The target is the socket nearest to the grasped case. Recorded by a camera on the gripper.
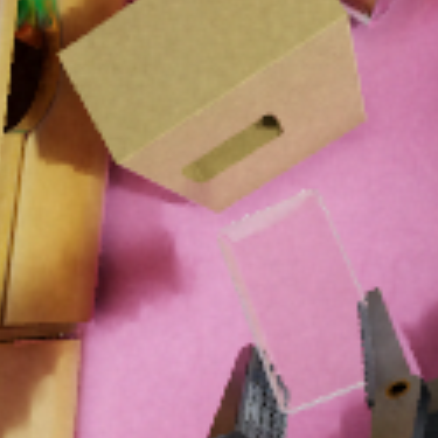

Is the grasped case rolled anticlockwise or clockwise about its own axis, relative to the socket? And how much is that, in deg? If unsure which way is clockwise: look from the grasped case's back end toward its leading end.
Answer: clockwise, 3°

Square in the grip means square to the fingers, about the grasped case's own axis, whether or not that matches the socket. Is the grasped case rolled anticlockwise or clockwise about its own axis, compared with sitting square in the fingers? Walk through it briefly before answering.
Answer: Across its leading end, its midline runs from (220, 236) to (319, 192)
Square in the fingers, that would run from (223, 237) to (318, 190)
So it's rolled about 8° clockwise
Answer: clockwise

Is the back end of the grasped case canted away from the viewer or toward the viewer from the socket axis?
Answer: toward

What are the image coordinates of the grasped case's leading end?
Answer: (269, 214)

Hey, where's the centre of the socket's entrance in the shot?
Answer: (234, 150)

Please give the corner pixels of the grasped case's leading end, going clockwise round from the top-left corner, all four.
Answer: (210, 227), (315, 182), (323, 202), (229, 243)

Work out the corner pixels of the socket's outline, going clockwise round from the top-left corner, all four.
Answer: (176, 172), (272, 110), (286, 131), (200, 185)

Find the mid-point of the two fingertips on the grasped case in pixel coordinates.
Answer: (323, 351)

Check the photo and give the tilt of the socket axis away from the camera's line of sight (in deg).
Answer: 70°

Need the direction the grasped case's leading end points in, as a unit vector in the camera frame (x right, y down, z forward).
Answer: [-0.36, -0.89, 0.27]

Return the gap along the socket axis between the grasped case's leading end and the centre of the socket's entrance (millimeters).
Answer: 33.9 mm

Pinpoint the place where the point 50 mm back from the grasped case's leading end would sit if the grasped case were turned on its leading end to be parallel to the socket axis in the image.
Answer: (345, 344)

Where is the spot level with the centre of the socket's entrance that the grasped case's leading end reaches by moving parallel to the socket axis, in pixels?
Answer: (221, 132)
